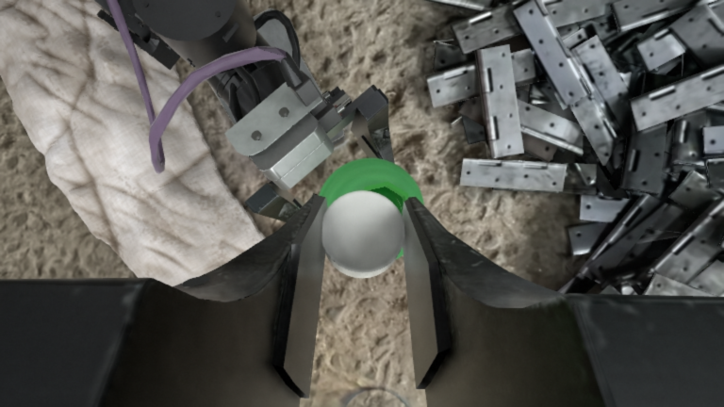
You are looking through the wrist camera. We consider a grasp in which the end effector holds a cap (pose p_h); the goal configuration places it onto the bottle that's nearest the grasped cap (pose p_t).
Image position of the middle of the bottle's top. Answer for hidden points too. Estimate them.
[383, 211]
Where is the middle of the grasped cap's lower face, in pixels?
[362, 239]
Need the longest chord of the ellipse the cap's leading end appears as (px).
77 px
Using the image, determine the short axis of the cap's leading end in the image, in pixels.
75 px
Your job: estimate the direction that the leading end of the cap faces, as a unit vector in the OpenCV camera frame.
[-0.02, 0.32, 0.95]
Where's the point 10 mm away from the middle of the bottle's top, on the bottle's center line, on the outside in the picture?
[385, 211]
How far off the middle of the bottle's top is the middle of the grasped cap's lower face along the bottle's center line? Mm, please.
Unclear from nearly end-on: about 0 to 17 mm. A look from the side would settle it.
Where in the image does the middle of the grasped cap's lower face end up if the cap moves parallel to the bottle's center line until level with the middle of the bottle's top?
[361, 238]
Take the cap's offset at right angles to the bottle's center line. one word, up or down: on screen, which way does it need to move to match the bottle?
up
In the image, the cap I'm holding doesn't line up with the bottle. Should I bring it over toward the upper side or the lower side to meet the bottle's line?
upper
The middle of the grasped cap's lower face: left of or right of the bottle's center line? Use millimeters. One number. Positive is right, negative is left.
-8.8
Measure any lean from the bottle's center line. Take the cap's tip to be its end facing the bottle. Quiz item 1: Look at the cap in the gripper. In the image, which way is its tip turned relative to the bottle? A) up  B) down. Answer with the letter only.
B
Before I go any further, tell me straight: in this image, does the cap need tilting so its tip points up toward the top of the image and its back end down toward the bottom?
Yes
